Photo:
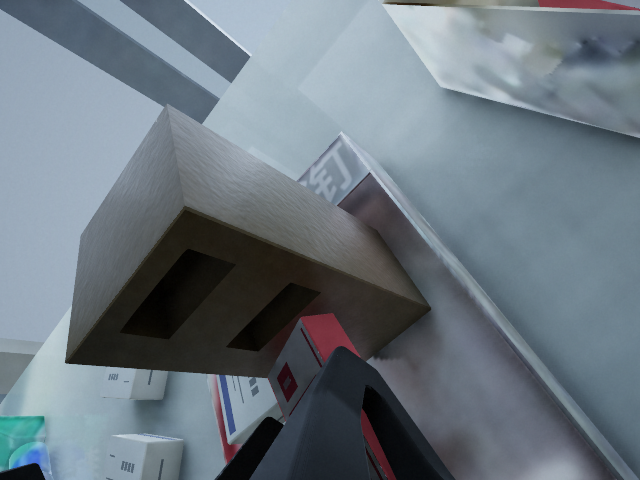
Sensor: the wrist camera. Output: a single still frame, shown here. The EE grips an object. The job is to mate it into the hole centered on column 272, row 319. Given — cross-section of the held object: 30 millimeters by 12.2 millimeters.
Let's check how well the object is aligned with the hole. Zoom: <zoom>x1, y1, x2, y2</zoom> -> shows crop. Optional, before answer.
<zoom>190, 220, 380, 410</zoom>
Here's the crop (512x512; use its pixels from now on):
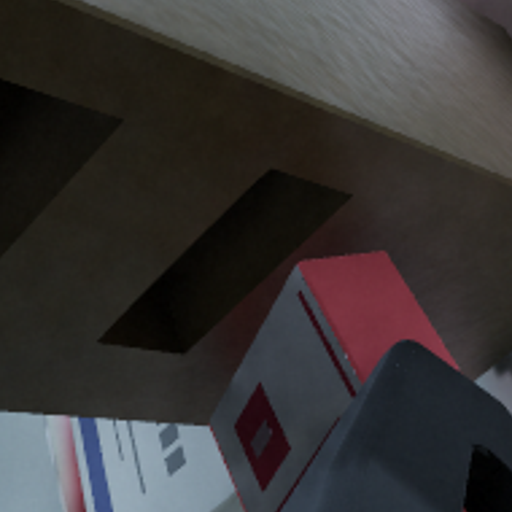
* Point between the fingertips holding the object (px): [345, 475]
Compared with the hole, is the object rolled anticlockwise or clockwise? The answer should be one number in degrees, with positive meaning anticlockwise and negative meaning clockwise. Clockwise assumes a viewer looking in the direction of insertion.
+18
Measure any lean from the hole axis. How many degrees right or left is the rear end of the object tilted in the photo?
6° right.
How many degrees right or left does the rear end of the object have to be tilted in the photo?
6° left.
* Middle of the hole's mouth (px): [222, 269]
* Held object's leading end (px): [292, 339]
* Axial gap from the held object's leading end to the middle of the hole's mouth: 4.2 mm
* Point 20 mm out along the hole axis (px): [277, 436]
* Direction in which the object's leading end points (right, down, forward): [-0.45, -0.63, 0.63]
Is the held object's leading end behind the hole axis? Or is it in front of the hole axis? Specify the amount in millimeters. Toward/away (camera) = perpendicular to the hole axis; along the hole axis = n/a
13.0 mm behind
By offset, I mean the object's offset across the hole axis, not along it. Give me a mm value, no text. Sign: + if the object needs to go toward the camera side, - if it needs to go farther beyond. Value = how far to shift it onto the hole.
13.0
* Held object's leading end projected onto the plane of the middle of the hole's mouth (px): [281, 309]
